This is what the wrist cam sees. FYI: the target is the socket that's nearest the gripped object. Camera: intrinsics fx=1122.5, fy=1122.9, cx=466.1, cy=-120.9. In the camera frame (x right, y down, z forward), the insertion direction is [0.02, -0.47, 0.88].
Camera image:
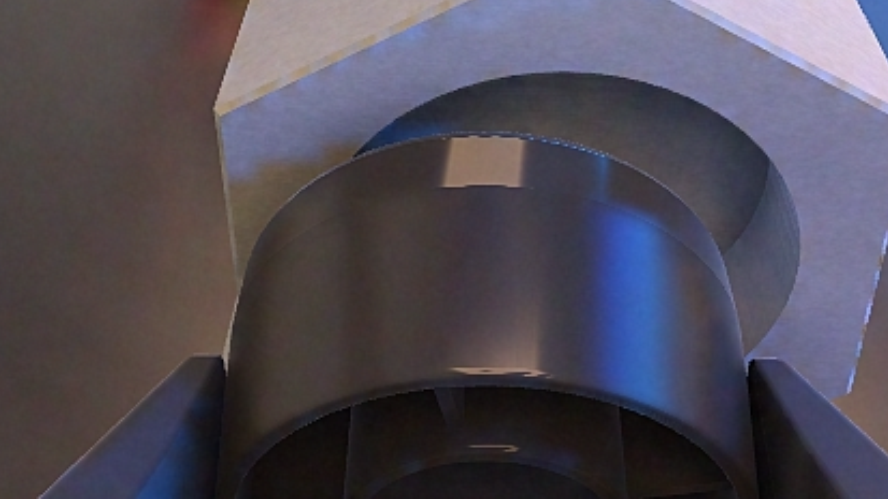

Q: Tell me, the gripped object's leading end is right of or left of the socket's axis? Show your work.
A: Leading end at [485, 299], socket at [556, 265]
Gap along the axis ≈ 4.2 mm
Pushed straight in, it lands at [485, 266]
Its miss has a component of 71.0 px left
Scale that way ≈ 9.87 px/mm
Offset = 71.0 / 9.87 = 7.2 mm
Answer: left

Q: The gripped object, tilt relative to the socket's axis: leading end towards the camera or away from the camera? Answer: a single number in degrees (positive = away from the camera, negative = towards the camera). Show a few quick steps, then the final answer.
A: If it were straight, the gripped object would be seen about 48° from end-on
It's seen about 53° from end-on
Its back end leans 53 - 48 = 5° away from the camera, so its leading end points towards the camera
Answer: -5

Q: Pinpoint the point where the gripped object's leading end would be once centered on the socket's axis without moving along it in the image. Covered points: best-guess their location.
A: [558, 298]

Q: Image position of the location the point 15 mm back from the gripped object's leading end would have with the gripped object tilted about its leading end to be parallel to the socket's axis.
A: [485, 438]
